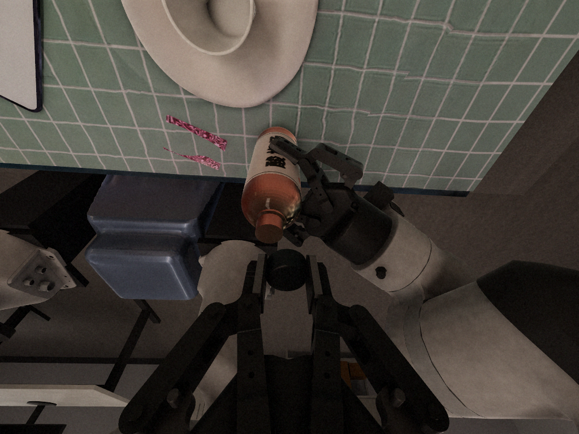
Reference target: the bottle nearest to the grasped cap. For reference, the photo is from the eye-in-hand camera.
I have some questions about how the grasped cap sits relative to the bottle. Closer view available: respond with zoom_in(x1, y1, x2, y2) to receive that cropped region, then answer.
zoom_in(230, 190, 330, 290)
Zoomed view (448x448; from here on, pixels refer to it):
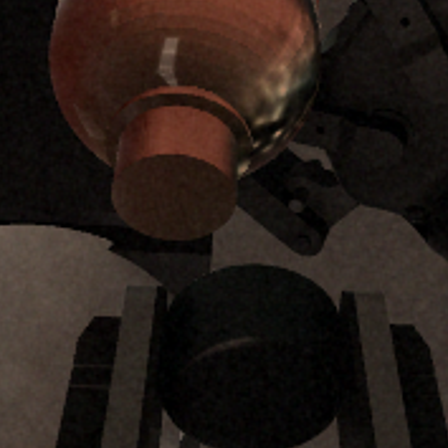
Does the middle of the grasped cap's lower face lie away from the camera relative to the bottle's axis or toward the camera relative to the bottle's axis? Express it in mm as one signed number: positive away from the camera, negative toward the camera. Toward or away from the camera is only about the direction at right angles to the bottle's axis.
-1.5
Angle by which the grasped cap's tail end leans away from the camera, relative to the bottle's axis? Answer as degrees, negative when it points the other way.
-7
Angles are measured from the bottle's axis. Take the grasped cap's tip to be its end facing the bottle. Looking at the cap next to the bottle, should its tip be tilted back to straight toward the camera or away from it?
Its tip should be tilted back toward the camera.
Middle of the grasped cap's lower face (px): [252, 326]
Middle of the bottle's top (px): [174, 198]
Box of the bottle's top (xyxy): [111, 153, 236, 240]
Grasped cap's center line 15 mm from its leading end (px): [252, 394]
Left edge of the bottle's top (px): [110, 196]
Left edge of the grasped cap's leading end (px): [165, 322]
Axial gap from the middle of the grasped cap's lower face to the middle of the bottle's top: 31.3 mm
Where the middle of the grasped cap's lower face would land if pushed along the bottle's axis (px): [254, 197]
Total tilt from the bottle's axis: 7 degrees
